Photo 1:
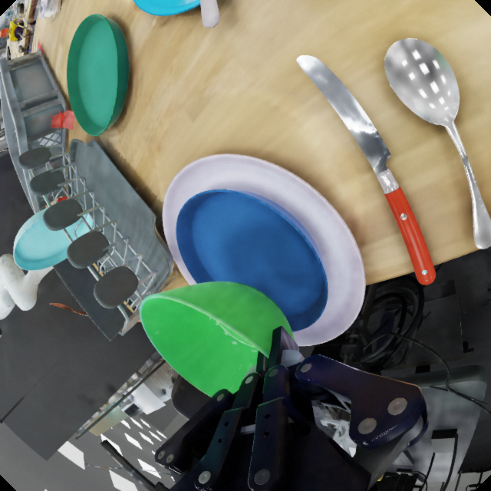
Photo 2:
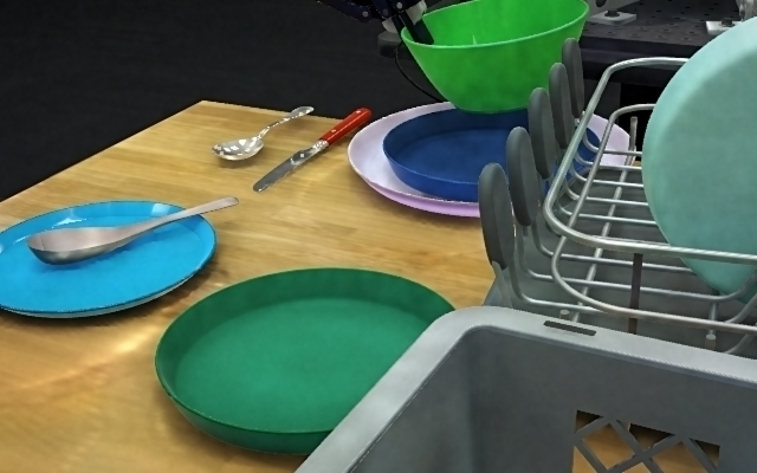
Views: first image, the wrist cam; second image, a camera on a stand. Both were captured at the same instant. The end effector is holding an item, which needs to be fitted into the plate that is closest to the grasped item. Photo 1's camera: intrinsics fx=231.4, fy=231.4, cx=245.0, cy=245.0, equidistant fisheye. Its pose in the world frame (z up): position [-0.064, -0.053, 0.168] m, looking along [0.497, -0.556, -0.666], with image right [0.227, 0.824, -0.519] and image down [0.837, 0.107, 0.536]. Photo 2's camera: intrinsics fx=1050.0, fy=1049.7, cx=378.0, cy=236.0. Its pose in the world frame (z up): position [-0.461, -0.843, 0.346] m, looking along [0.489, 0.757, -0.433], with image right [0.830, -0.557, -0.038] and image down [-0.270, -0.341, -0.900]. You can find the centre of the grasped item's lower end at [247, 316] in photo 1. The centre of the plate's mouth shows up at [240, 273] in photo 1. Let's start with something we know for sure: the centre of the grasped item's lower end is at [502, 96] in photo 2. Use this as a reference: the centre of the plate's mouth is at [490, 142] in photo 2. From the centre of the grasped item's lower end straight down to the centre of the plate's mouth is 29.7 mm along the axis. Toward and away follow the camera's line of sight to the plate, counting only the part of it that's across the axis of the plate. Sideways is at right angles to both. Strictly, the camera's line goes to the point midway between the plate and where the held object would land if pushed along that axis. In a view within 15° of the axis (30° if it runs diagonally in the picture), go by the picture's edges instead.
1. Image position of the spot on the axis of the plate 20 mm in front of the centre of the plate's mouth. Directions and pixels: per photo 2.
[491, 120]
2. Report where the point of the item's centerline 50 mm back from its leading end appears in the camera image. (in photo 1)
[221, 353]
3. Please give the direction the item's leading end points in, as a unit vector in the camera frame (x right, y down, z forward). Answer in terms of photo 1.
[0.47, -0.46, 0.75]
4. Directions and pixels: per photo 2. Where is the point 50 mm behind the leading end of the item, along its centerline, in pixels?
[496, 40]
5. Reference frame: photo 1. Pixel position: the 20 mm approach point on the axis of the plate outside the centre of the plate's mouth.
[230, 286]
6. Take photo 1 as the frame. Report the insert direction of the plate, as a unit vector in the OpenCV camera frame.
[0.52, -0.54, 0.67]
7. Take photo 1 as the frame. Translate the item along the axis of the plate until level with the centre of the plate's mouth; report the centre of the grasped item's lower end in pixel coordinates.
[261, 297]
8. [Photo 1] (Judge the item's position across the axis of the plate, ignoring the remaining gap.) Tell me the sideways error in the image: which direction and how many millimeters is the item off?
Right, 32.9 mm
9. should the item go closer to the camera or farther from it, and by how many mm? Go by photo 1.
closer to the camera, 10.5 mm
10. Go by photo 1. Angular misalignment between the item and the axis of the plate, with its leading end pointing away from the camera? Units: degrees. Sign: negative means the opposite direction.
7.2
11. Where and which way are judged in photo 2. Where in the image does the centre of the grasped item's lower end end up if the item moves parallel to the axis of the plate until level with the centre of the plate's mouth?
[502, 128]
